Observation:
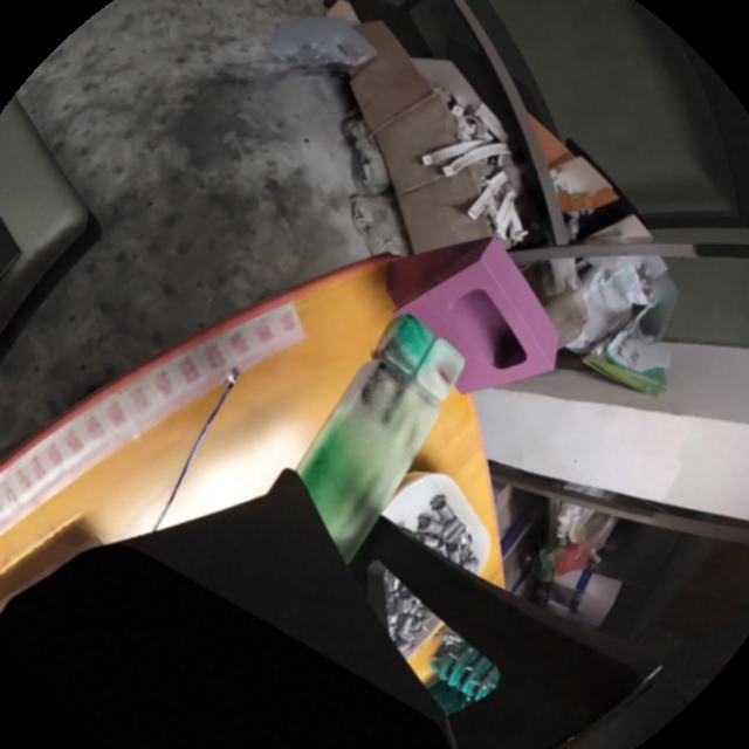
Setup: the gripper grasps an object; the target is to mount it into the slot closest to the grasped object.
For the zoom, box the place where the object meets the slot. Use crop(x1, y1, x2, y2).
crop(260, 250, 620, 610)
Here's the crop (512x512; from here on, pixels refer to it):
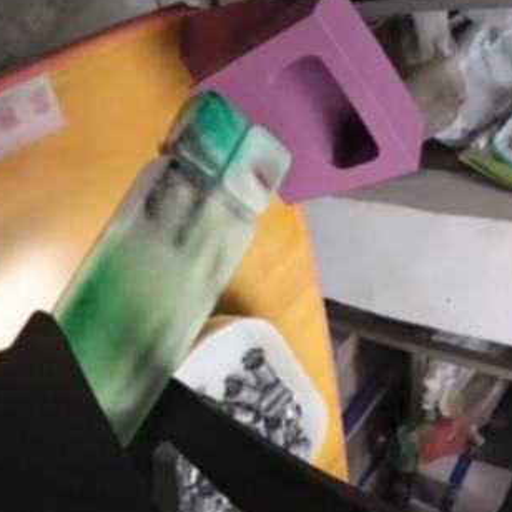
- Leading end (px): [246, 122]
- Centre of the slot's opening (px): [326, 116]
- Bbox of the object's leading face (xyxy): [197, 85, 292, 156]
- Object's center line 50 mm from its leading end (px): [125, 325]
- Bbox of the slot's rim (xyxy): [263, 50, 386, 172]
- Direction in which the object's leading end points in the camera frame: [0.52, -0.82, 0.25]
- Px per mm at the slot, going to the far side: 3.4
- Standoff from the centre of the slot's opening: 10.5 mm
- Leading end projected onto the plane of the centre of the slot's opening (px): [263, 96]
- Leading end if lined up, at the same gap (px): [314, 145]
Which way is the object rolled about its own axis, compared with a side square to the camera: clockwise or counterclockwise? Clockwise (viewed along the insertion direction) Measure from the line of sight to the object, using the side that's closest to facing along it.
Clockwise
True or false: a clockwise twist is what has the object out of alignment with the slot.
False
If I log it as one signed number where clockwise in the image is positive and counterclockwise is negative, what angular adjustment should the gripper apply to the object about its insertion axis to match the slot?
2°
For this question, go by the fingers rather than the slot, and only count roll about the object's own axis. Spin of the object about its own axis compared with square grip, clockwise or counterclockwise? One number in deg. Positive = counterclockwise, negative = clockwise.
-3
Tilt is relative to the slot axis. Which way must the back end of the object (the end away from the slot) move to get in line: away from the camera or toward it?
Toward it
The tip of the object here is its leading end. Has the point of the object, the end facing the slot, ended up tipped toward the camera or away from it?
Toward the camera
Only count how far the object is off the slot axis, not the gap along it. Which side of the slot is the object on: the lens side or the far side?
the far side
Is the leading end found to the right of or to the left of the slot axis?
Left
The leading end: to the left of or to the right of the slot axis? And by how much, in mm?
Left, 15.2 mm
